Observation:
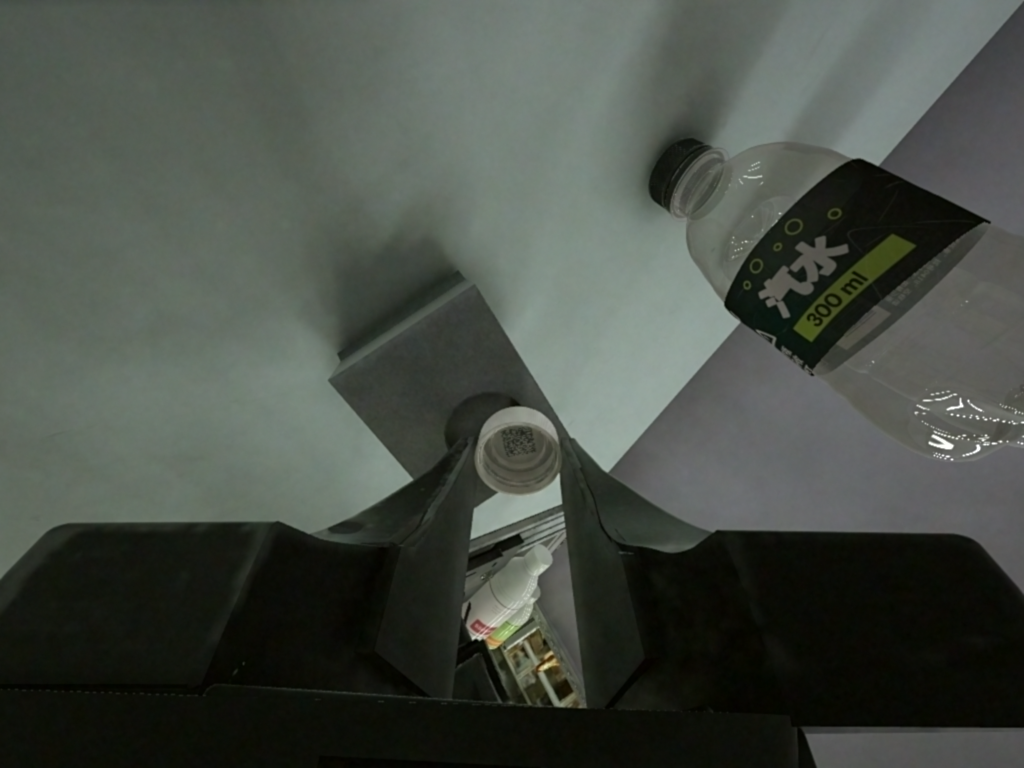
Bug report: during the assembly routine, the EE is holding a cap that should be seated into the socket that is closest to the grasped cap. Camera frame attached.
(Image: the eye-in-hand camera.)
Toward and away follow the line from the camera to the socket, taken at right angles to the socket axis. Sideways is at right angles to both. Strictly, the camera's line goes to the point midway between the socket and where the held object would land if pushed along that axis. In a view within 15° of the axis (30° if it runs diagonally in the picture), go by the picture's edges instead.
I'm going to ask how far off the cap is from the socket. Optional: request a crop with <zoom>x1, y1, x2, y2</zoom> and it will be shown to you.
<zoom>370, 290, 600, 520</zoom>
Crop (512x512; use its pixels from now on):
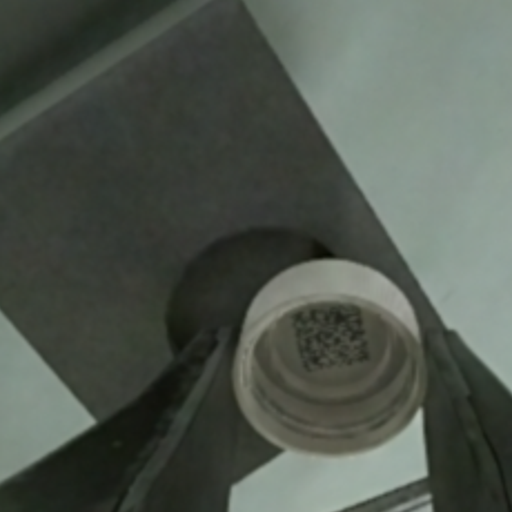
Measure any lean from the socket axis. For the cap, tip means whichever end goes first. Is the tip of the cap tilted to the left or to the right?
The tip is tilted to the right.
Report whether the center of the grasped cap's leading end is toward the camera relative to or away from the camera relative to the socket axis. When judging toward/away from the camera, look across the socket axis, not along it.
away
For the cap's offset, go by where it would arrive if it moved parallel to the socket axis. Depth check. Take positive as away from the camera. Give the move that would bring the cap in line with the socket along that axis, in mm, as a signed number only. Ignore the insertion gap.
-4
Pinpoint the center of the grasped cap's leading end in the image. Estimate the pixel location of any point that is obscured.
(330,334)
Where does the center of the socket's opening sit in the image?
(262,316)
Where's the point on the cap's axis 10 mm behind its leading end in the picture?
(329,366)
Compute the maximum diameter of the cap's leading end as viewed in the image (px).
172 px
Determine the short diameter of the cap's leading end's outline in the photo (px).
149 px
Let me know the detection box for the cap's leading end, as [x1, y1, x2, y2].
[245, 256, 416, 406]
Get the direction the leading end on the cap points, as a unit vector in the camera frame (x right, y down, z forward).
[0.03, -0.38, 0.93]
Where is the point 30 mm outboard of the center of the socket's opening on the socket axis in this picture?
(296,400)
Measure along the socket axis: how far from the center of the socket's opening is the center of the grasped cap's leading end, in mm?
9 mm
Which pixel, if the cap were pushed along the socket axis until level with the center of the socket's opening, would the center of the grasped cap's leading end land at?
(318,312)
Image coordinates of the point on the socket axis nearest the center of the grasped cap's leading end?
(271,339)
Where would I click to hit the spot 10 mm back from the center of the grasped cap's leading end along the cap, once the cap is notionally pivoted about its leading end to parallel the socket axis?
(345,361)
